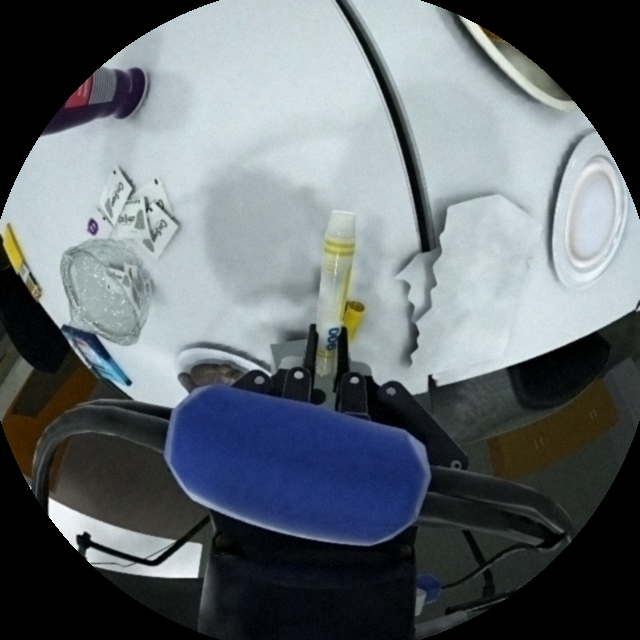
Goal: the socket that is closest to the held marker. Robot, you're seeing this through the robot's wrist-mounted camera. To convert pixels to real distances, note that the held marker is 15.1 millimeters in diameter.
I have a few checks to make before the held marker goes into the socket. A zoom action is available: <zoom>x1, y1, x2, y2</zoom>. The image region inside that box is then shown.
<zoom>260, 310, 370, 420</zoom>
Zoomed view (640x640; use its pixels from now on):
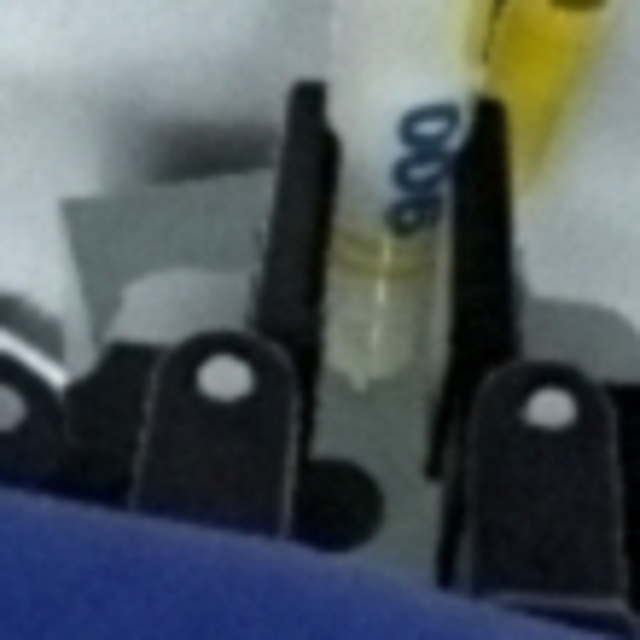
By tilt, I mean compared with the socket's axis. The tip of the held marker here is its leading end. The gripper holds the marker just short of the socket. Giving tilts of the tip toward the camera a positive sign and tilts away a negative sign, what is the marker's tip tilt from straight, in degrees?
+6°
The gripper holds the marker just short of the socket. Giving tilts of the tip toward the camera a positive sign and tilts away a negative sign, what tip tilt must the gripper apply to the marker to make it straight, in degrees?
-6°
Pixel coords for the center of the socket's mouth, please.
x=330, y=504
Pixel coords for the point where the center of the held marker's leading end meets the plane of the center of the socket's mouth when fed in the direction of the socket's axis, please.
x=327, y=500
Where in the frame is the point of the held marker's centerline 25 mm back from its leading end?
x=381, y=240
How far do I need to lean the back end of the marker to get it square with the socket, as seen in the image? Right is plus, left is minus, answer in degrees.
5°
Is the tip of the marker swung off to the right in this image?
Yes.
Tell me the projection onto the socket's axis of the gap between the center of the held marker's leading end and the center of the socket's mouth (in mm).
31.6
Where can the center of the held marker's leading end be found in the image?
x=361, y=383
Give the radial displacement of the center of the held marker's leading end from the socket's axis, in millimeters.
0.8
